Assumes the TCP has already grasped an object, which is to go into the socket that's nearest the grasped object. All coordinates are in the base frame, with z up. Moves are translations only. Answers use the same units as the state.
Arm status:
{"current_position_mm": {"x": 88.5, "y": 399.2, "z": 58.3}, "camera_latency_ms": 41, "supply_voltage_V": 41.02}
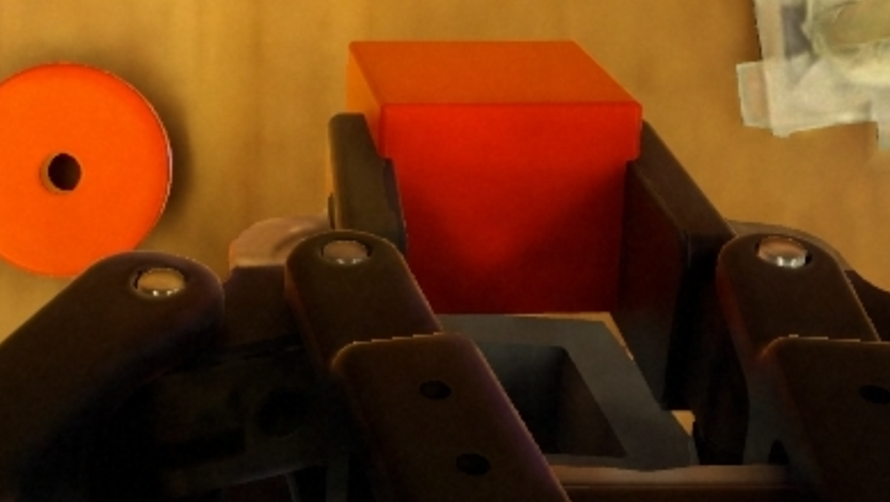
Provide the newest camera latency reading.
41 ms
